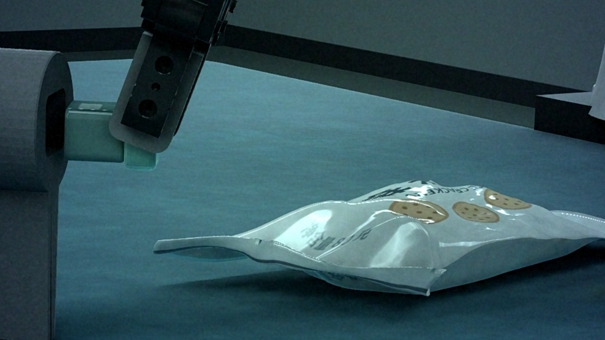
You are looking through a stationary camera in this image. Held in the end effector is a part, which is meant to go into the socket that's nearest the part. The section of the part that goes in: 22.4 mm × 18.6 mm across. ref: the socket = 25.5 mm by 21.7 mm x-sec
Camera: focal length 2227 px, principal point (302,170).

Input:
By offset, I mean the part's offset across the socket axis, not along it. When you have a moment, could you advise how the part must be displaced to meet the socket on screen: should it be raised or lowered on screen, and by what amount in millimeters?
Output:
Raised, 2.4 mm

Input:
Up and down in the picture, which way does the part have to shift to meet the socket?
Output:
Up

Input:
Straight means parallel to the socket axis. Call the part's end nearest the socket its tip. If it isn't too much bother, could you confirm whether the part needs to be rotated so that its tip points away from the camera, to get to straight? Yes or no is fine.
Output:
Yes
